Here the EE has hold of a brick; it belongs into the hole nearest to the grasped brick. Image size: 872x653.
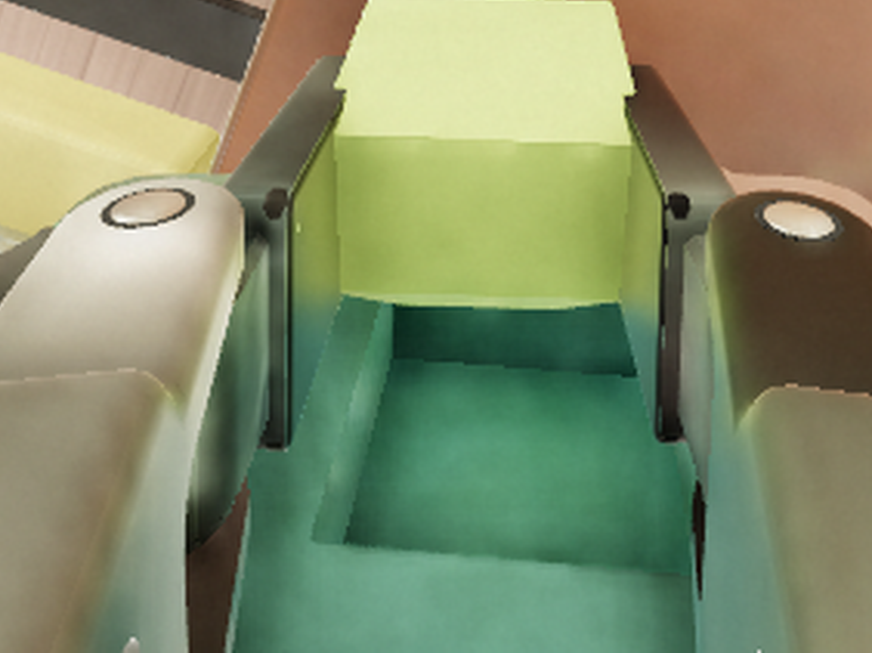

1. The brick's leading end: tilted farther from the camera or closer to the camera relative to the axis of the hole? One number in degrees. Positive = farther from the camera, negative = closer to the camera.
5.2
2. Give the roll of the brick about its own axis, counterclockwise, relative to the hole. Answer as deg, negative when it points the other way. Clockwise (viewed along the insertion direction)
3.3
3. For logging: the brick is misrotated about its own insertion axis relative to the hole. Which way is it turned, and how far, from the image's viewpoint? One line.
counterclockwise 3.3 degrees
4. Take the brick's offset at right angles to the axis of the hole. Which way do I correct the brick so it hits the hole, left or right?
right
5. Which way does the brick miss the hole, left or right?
left
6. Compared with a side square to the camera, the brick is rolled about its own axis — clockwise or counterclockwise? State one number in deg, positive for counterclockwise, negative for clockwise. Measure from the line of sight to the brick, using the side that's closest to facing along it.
-0.8
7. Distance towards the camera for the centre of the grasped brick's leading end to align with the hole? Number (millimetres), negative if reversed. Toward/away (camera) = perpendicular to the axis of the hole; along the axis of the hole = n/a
18
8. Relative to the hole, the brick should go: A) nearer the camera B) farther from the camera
A
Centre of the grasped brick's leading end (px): (482, 225)
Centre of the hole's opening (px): (527, 388)
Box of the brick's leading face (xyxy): [348, 153, 604, 318]
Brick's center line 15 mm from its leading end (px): (486, 121)
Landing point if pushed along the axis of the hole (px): (480, 270)
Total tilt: 5.2°
